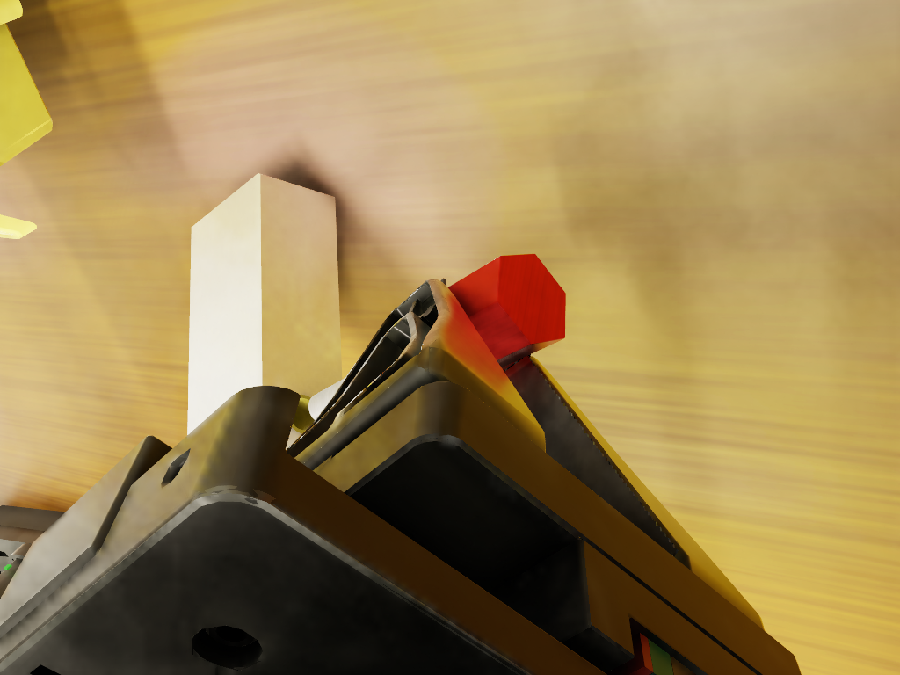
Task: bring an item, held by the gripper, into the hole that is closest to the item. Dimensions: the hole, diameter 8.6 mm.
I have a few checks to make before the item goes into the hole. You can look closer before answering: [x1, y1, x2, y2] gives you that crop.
[260, 360, 360, 460]
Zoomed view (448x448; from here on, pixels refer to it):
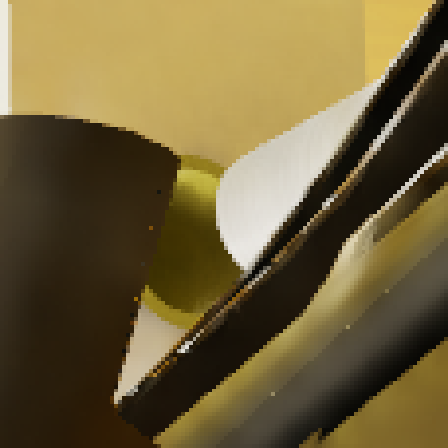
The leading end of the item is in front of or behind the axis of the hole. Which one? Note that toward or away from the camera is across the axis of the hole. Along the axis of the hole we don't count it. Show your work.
Leading end at (263, 225), hole at (193, 242)
Gap along the axis ≈ 7.9 mm
Pushed straight in, it lands at (188, 254)
Its miss has a component of 8.7 px toward the viewer
Scale that way ≈ 14.2 px/mm
Offset = 8.7 / 14.2 = 0.6 mm
=> in front
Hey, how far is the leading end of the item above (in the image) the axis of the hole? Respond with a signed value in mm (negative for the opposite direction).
-0.6
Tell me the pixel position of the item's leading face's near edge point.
(209, 246)
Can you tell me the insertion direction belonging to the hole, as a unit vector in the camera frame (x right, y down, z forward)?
[-0.67, 0.28, 0.69]
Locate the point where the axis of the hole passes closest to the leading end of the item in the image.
(268, 212)
